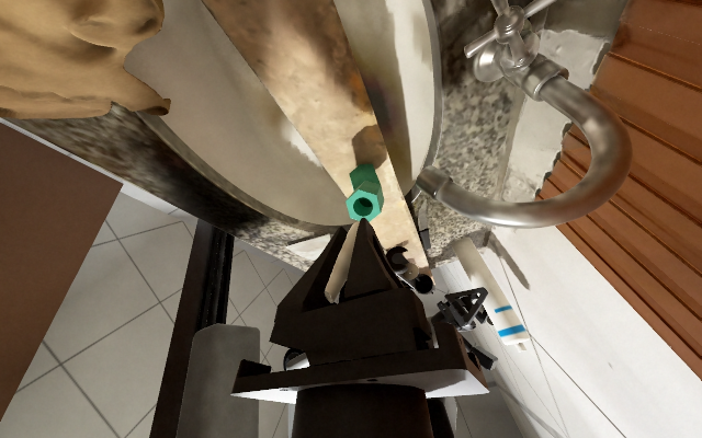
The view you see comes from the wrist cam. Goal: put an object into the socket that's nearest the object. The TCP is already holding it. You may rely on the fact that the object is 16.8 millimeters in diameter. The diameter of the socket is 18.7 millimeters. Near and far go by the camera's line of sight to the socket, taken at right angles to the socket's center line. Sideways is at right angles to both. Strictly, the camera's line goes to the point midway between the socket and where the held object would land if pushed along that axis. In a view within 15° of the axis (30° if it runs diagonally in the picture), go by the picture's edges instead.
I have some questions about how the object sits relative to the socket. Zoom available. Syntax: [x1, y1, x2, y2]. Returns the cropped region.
[310, 180, 420, 290]
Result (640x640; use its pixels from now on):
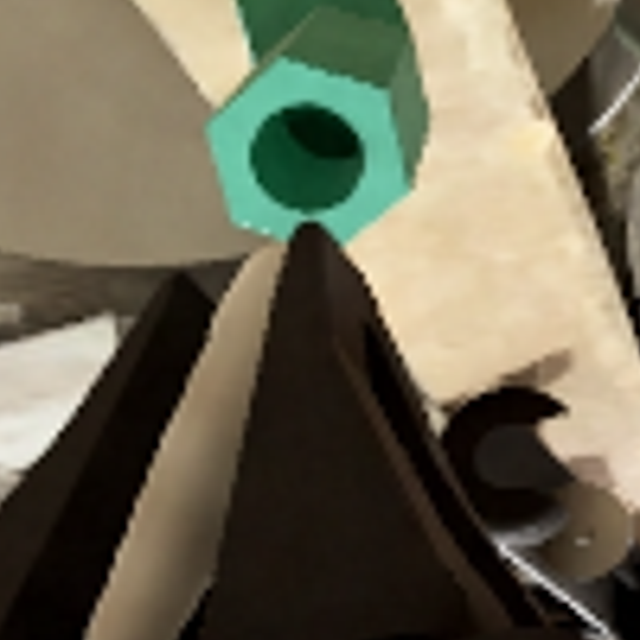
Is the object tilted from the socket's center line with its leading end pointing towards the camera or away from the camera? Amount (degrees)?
0°
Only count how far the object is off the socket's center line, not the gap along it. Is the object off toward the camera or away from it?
away
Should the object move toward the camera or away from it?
toward
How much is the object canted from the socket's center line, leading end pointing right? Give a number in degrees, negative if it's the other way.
1
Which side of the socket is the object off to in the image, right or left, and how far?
Right, 7.6 mm
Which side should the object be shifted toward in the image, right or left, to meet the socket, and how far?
Left, 7.6 mm
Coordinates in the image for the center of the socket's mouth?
(306, 159)
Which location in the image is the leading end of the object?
(295, 298)
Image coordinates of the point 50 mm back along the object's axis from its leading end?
(202, 487)
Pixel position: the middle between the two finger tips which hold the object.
(263, 274)
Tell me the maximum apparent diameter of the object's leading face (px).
123 px
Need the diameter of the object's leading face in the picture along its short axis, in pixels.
109 px
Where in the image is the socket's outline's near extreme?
(330, 108)
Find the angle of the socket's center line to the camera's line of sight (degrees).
21°
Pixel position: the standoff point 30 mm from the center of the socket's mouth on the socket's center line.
(270, 224)
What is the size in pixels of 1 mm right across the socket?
6.2
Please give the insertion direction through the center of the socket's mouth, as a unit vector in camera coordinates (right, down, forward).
[0.22, -0.36, 0.91]
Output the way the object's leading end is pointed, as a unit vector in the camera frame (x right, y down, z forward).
[0.23, -0.34, 0.91]
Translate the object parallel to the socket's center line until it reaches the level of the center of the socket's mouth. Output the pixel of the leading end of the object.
(333, 211)
